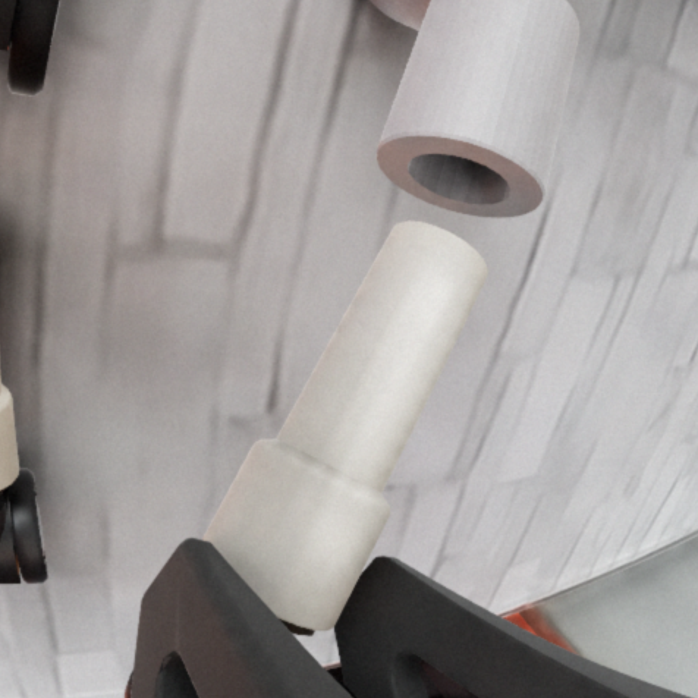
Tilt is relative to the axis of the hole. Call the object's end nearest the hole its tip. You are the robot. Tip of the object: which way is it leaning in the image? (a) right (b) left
a
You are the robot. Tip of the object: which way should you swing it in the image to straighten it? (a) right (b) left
b
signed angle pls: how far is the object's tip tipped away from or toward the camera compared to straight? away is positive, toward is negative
+5°
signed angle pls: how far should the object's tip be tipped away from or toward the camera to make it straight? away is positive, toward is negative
-5°
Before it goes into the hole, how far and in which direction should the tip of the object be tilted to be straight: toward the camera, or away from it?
5° toward the camera
